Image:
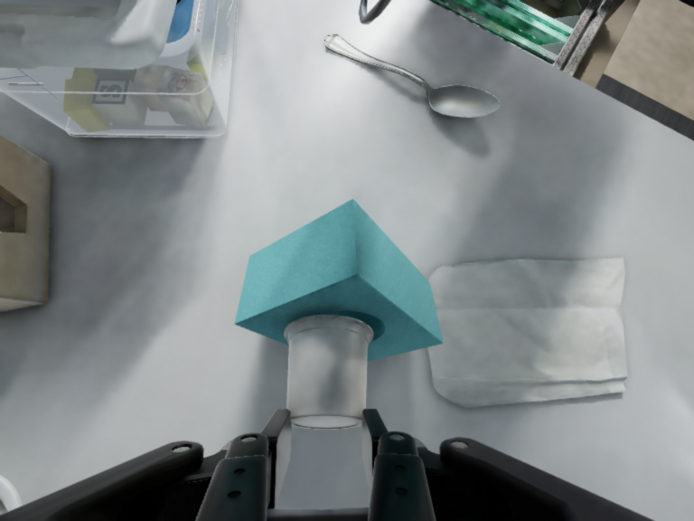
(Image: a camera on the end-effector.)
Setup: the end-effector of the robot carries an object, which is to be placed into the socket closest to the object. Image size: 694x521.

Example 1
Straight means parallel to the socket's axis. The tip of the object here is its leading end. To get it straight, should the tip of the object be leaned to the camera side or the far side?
Lean it 2° to the camera side.
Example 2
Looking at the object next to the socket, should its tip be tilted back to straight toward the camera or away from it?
Its tip should be tilted back toward the camera.
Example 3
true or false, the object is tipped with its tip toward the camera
false
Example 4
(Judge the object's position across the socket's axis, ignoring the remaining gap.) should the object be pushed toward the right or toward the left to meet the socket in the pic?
toward the right
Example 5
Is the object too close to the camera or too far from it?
Too close
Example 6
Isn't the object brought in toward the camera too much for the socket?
Yes
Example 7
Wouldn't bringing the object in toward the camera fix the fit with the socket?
No
